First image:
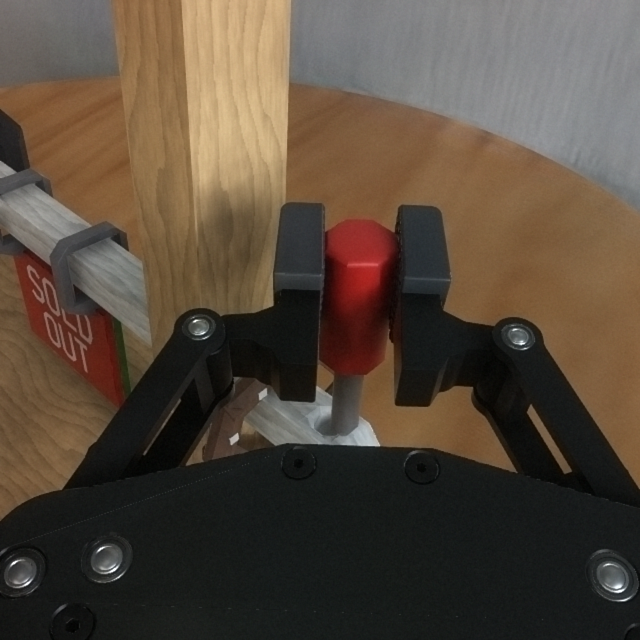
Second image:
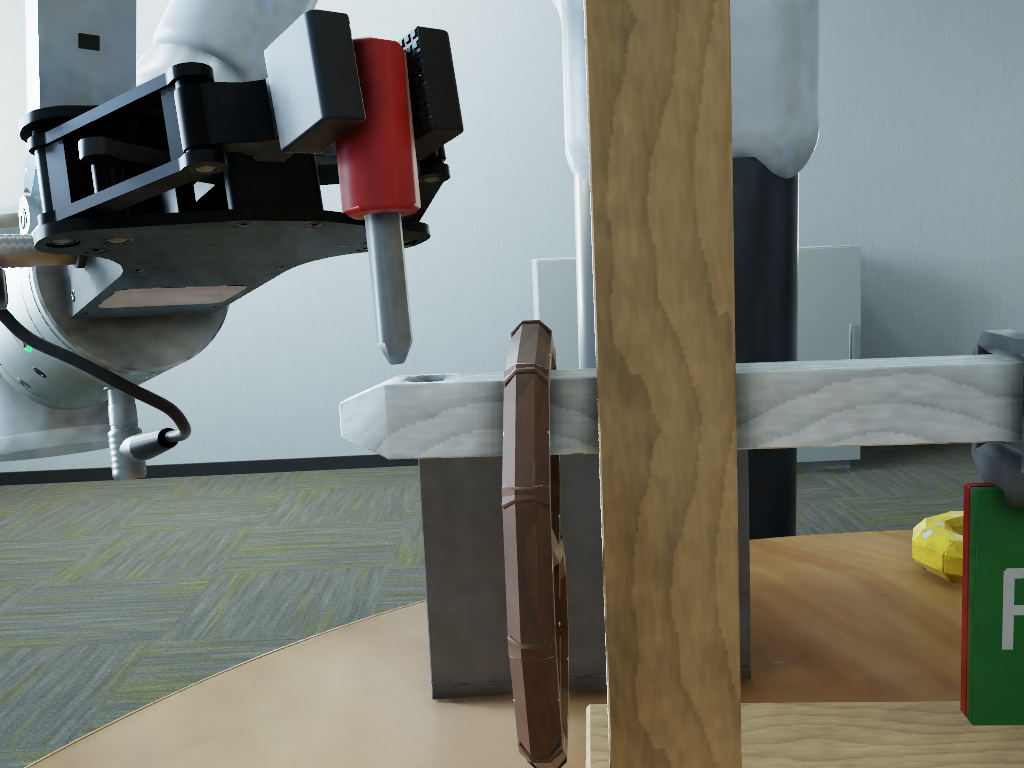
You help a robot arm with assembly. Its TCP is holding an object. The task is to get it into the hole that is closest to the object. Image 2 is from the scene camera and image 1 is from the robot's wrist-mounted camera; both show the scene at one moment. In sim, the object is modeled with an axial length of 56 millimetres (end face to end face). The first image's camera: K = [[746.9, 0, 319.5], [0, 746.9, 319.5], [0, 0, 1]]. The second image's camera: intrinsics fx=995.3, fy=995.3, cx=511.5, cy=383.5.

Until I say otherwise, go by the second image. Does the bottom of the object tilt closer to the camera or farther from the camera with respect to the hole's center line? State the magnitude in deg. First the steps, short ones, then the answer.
If it were straight, the object would be seen about 84° from end-on
It's seen about 90° from end-on
Its back end leans 90 - 84 = 6° farther from the camera, so its bottom points closer to the camera
Answer: 6° closer

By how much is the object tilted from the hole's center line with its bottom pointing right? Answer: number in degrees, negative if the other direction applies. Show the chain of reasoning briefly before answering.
Bottom at [397, 364]
50 mm back along its center line: [369, 81]
If it were straight, that would be at [379, 74]
The difference has a component of 11.4 px left
At about 5.8 px/mm, that's 11.4 / 5.8 = 2.0 mm
Its back end leans asin(2.0 / 50) = 2° that way, so its bottom points right
Answer: 2

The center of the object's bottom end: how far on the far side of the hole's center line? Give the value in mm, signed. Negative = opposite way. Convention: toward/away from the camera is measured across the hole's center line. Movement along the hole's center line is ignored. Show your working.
The second image: bottom at [397, 364], hole at [430, 378]
The first image: bottom at [343, 432], hole at [328, 420]
Let g be the gap along the axis, d the offset away from the second image's camera, and s the offset to the right in the second image
s ≈ -5.7 mm
In the second image it looks 2.8 mm out along the axis: 0.99 g + 0.12 d = 2.8
In the first image it looks -2.3 mm out along the axis: 0.68 g - 0.64 d + 0.35 s = -2.3
Solving: g = 2.5 mm, d = 3.1 mm
Answer: 3.1

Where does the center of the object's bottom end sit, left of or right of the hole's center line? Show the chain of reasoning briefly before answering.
Bottom at [397, 364], hole at [430, 378]
Gap along the axis ≈ 2.5 mm
Pushed straight in, it lands at [398, 378]
Its miss has a component of 32.5 px left
Scale that way ≈ 5.68 px/mm
Offset = 32.5 / 5.68 = 5.7 mm
Answer: Left
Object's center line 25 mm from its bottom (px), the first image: [350, 358]
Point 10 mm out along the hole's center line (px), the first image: [331, 390]
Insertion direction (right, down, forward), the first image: [-0.05, 0.77, 0.63]
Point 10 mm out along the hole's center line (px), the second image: [427, 321]
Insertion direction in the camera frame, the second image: [0.05, 0.99, 0.13]
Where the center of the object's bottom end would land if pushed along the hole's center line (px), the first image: [342, 439]

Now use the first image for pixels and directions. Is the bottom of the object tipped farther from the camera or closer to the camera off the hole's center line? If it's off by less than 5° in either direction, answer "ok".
Farther
